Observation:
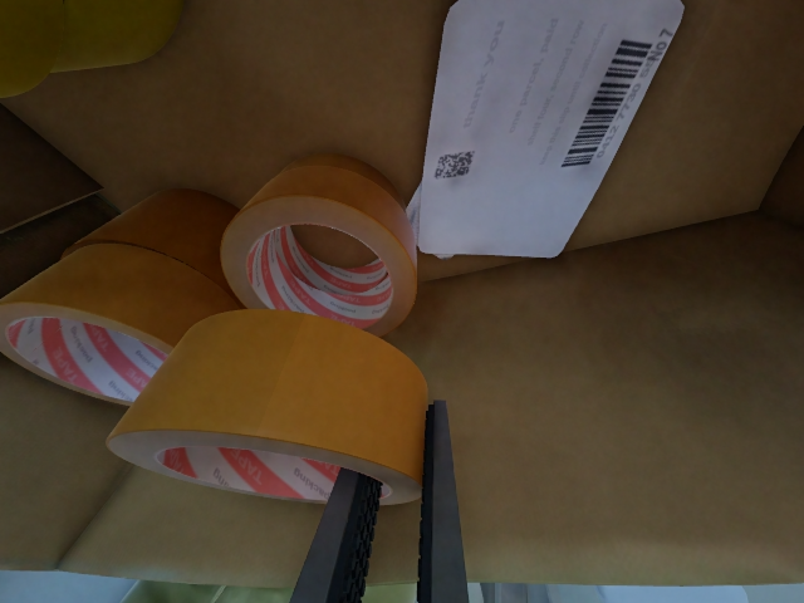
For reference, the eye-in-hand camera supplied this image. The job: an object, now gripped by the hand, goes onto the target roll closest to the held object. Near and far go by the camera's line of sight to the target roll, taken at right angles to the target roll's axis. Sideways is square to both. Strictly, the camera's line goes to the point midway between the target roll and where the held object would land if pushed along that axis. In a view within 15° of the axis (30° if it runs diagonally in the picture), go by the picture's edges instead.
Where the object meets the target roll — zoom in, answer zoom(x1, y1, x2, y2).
zoom(100, 20, 560, 480)
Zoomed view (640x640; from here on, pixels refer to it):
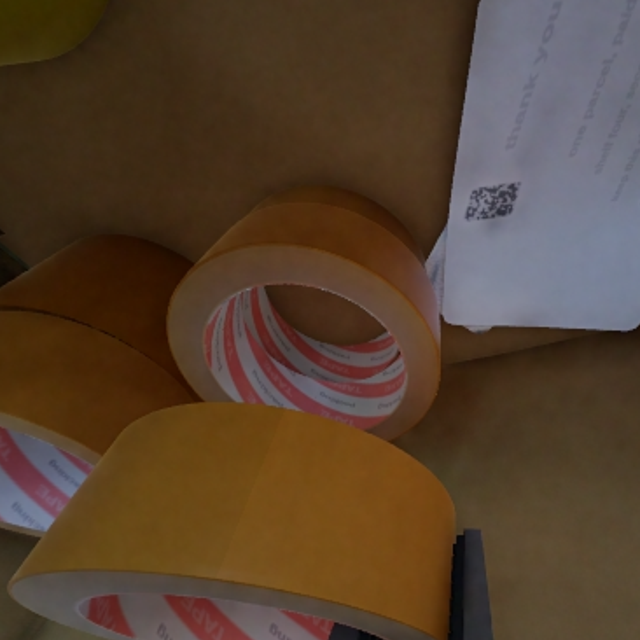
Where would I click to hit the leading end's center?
x=293, y=508
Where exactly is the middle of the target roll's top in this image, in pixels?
x=308, y=372
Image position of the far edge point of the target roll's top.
x=287, y=447
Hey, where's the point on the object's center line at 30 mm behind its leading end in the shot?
x=259, y=616
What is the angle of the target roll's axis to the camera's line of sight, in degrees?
44°
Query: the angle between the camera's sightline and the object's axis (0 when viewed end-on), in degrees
66°
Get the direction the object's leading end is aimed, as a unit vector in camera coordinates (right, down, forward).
[0.07, -0.73, 0.68]
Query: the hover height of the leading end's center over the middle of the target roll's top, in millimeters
51 mm
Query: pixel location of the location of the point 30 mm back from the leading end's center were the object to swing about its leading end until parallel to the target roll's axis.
x=263, y=615
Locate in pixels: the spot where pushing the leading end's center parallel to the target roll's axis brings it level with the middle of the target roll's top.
x=326, y=393
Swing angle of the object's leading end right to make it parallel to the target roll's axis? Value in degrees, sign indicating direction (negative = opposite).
-1
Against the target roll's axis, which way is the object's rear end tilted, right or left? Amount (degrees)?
left, 1°
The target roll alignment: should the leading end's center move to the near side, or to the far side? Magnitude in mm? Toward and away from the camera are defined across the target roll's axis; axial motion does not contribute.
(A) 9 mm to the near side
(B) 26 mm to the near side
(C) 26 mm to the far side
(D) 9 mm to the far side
A
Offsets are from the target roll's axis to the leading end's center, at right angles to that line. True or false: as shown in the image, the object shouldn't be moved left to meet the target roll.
False
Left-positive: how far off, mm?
-9 mm
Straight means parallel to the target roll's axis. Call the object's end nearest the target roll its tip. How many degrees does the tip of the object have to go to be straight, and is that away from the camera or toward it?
4°, away from the camera
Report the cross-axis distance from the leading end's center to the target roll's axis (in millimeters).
12 mm
